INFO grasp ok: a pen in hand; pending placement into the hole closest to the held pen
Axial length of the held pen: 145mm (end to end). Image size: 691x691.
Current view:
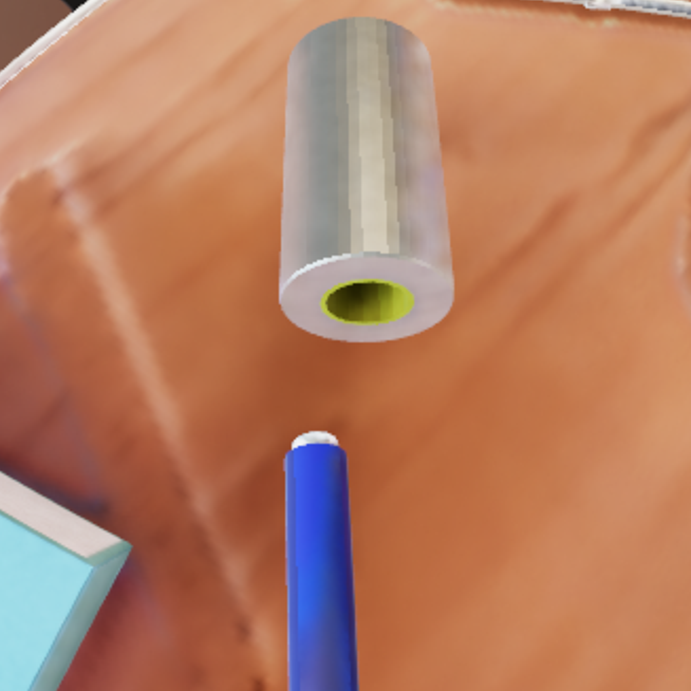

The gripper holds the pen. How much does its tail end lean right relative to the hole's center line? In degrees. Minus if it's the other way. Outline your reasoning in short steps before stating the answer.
Leading end at [315, 442]
30 mm back along its center line: [320, 635]
If it were straight, that would be at [315, 640]
The difference has a component of 6.4 px right
At about 7.21 px/mm, that's 6.4 / 7.21 = 0.9 mm
Its tail end leans asin(0.9 / 30) = 2° that way, so its leading end points left
So: 2
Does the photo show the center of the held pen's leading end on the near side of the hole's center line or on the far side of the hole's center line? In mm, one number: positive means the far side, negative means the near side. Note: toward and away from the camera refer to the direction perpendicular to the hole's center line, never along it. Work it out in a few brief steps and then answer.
Leading end at [315, 442], hole at [367, 303]
Gap along the axis ≈ 22.0 mm
Pushed straight in, it lands at [316, 314]
Its miss has a component of 10.8 px to the far side
Scale that way ≈ 3.03 px/mm
Offset = 10.8 / 3.03 = 3.6 mm
So: 3.6
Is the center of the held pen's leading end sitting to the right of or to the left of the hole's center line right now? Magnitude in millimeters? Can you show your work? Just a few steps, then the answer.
Leading end at [315, 442], hole at [367, 303]
Gap along the axis ≈ 22.0 mm
Pushed straight in, it lands at [316, 314]
Its miss has a component of 51.0 px left
Scale that way ≈ 6.22 px/mm
Offset = 51.0 / 6.22 = 8.2 mm
So: Left, 8.2 mm
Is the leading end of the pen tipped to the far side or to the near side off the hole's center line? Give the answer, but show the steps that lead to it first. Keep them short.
If it were straight, the pen would be seen about 70° from end-on
It's seen about 63° from end-on
Its tail end leans 70 - 63 = 7° to the near side, so its leading end points to the far side
So: Far side
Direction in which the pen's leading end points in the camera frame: [-0.03, -0.84, 0.55]
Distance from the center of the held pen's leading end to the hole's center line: 8.9 mm
